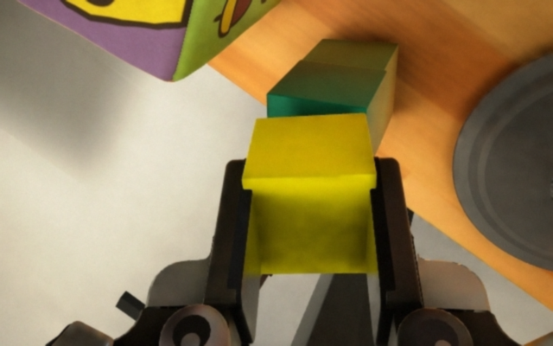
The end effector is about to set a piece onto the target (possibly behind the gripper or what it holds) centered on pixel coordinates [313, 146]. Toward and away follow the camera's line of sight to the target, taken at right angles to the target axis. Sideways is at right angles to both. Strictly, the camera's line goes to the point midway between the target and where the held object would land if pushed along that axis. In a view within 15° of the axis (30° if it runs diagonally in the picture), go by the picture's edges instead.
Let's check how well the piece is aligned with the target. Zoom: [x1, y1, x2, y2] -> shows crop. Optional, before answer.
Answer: [210, 40, 420, 250]
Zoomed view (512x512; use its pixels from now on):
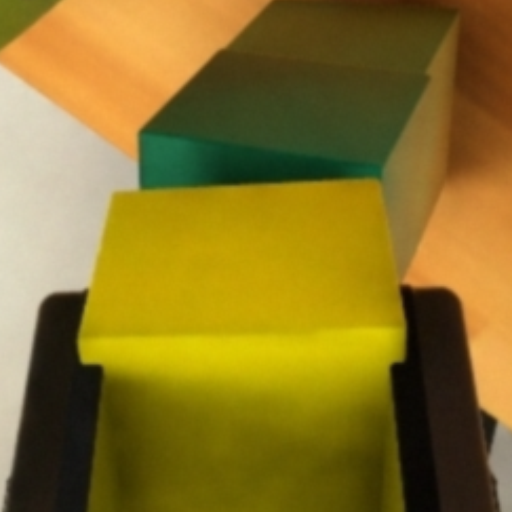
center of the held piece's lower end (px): x=250, y=298
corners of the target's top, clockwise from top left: x=134, y=130, x=383, y=167, x=362, y=381, x=141, y=334
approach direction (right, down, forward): [0.37, -0.52, 0.77]
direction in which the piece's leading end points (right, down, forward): [0.07, -0.56, 0.83]
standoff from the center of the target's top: 8.0 mm
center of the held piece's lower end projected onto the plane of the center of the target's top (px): x=270, y=265
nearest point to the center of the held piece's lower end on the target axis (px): x=229, y=292

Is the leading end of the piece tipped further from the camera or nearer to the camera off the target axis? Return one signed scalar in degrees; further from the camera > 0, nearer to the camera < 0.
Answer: 8

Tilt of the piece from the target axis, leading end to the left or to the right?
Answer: left

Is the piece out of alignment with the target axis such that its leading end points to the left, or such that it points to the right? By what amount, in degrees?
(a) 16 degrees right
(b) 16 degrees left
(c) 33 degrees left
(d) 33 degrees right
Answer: b

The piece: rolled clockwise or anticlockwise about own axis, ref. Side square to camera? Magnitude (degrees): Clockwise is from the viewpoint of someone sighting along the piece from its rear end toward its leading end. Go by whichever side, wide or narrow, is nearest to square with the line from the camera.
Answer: anticlockwise, 3 degrees

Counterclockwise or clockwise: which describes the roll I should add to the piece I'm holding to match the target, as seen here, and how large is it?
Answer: Clockwise, 4°.

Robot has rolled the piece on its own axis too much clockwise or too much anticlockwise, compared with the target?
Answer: anticlockwise

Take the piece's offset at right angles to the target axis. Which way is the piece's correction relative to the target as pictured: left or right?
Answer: Left

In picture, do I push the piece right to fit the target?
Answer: No

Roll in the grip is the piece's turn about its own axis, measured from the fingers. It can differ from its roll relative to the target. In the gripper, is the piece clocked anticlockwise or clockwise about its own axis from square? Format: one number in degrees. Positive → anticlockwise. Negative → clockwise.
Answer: 1
